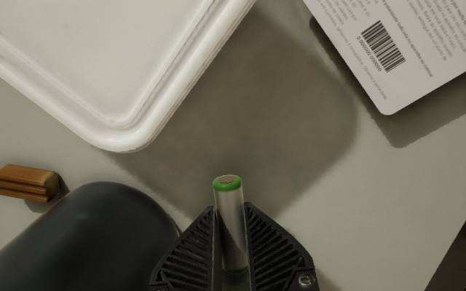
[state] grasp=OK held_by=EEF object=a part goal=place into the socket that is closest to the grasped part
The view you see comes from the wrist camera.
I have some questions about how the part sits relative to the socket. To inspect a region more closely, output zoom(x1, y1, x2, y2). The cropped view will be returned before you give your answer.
zoom(160, 151, 300, 291)
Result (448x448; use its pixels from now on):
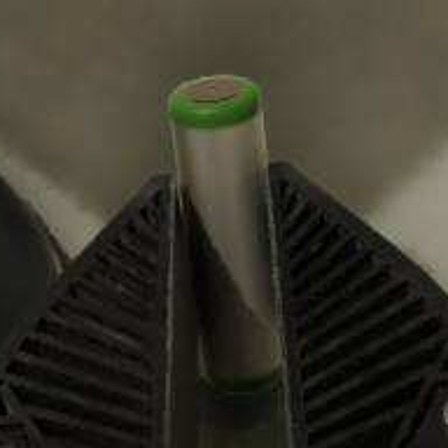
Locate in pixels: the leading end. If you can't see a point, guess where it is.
x=246, y=375
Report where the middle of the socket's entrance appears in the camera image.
x=235, y=396
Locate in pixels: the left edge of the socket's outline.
x=189, y=401
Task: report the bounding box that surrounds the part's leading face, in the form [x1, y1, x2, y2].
[205, 351, 286, 401]
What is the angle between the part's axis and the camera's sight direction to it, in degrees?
55.1°
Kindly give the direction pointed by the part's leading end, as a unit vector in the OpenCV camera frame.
[0.10, 0.95, 0.28]
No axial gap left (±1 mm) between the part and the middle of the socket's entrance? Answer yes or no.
yes
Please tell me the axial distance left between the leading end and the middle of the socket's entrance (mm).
1 mm
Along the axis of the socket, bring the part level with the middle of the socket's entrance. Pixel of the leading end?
x=246, y=379
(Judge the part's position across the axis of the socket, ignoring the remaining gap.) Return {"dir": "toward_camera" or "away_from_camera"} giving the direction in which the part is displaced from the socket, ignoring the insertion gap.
{"dir": "away_from_camera"}
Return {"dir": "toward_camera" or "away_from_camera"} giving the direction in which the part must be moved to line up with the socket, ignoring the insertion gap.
{"dir": "toward_camera"}
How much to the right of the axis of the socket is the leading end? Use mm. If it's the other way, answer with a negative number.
2
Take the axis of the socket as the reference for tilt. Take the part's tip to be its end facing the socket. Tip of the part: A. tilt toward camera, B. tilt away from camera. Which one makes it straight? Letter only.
B
